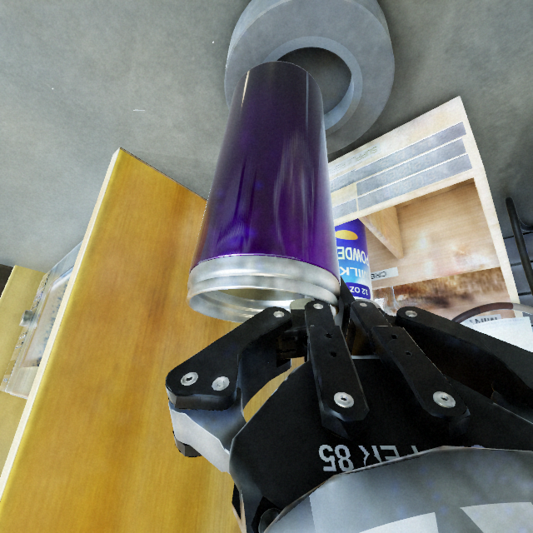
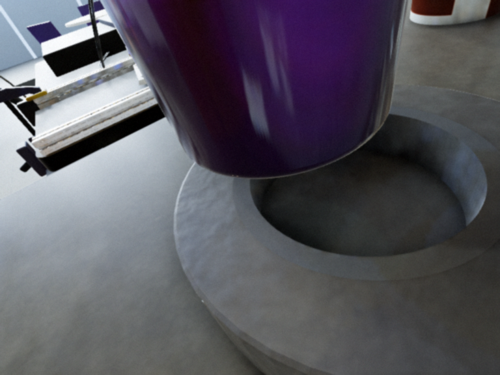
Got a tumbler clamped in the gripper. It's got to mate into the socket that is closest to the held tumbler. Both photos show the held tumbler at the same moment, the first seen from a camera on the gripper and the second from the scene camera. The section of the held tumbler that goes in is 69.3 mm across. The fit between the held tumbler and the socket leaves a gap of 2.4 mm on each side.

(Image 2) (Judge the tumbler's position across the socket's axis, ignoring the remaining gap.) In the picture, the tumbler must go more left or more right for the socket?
More right
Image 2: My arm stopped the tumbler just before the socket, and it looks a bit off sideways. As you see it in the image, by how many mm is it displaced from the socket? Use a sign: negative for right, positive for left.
+23.2 mm
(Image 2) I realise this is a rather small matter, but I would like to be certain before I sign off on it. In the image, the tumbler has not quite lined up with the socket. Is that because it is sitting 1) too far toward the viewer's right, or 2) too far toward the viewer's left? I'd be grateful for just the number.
2
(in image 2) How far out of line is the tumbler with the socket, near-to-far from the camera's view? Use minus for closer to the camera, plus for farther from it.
+5.9 mm
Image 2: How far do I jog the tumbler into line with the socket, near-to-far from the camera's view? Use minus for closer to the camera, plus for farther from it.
-5.9 mm
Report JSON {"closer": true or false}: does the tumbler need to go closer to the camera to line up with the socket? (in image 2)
{"closer": true}
